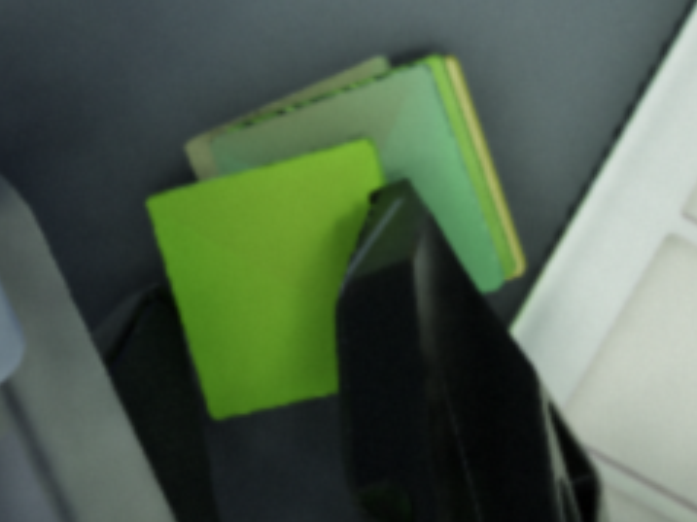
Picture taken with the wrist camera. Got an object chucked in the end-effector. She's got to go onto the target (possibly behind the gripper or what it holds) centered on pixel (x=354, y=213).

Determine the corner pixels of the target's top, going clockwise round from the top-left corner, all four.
[205, 141], [426, 61], [506, 287], [287, 357]
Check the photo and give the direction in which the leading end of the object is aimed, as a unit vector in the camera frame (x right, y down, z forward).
[0.23, -0.21, 0.95]
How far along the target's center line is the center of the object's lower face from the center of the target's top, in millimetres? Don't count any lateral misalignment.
Hard to tell from nearly end-on: about 0 to 17 mm. A side view would settle it.
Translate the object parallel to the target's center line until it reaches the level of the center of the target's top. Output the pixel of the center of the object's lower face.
[299, 272]
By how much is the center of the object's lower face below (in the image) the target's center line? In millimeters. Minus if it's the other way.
7.1
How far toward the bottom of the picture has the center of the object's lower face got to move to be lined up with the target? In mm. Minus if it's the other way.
-7.1
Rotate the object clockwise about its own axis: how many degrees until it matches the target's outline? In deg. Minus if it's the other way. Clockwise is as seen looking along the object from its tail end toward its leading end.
-4
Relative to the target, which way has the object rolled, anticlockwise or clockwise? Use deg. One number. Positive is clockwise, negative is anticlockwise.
4
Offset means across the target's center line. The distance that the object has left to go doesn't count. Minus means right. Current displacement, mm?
6.4 mm
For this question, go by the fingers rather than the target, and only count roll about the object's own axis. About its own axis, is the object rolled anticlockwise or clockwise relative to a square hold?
Clockwise
